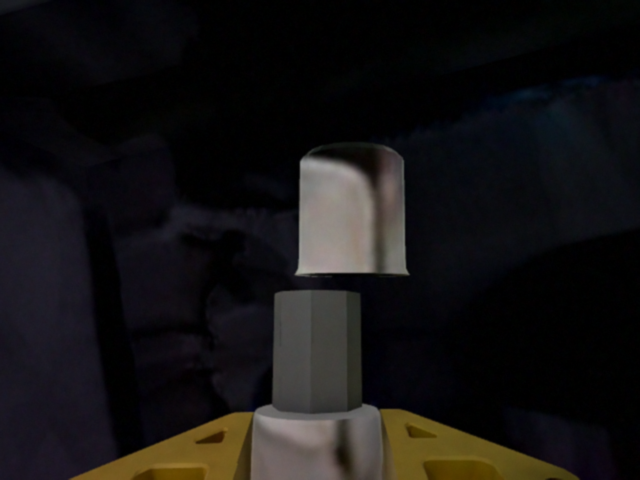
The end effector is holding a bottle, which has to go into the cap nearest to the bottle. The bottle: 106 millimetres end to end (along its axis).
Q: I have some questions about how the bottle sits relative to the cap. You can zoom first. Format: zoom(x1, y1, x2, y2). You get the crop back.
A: zoom(190, 170, 500, 480)
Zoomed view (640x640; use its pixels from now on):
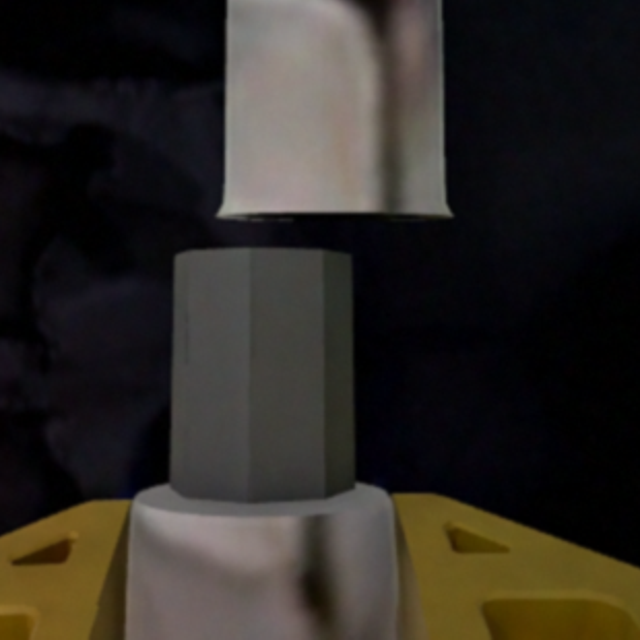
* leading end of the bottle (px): (262, 253)
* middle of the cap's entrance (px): (334, 217)
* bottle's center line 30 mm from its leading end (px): (264, 581)
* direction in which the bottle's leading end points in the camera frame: [-0.01, -0.98, 0.20]
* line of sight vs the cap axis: 88 degrees
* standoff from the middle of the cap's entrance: 3.7 mm
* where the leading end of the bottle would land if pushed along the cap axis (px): (262, 216)
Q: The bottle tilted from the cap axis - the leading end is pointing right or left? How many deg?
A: left, 1 degree
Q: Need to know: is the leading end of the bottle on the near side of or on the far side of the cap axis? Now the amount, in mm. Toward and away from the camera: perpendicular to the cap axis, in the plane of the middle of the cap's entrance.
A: Hard to tell from this view: probably between 7.0 mm to the near side and 9.0 mm to the far side. A closer look or another angle would help.
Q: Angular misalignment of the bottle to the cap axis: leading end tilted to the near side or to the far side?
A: far side
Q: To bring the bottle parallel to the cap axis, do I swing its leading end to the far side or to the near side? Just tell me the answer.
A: near side
